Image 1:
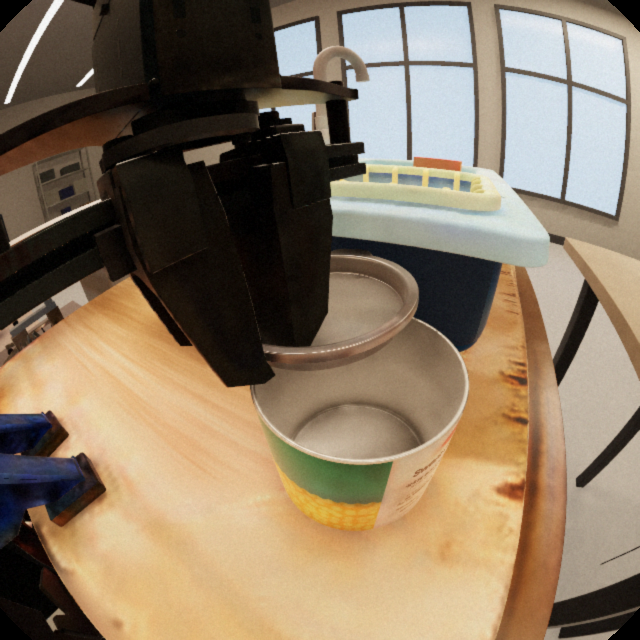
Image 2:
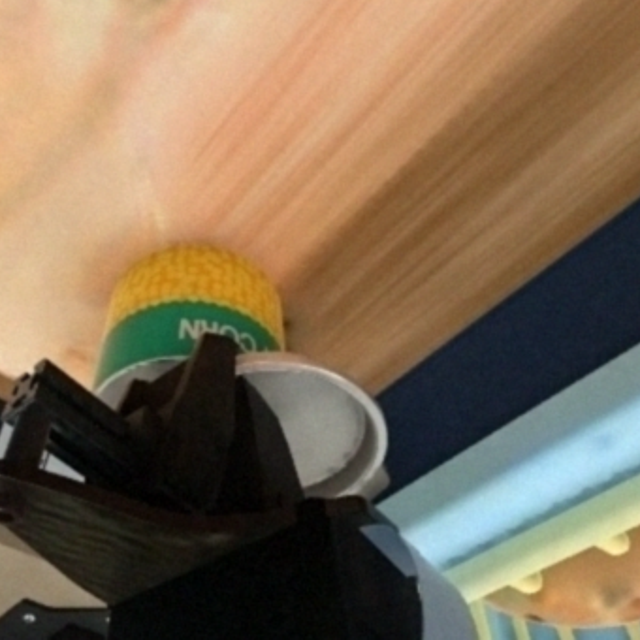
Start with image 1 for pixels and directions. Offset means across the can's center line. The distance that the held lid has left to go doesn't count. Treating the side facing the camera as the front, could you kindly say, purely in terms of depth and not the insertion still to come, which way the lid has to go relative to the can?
Toward the front

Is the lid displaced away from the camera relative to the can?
Yes

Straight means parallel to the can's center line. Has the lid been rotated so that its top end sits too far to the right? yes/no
no

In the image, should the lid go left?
No

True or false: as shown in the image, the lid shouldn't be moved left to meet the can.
True

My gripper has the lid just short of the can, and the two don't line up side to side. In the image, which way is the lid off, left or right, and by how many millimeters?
Left, 11.4 mm
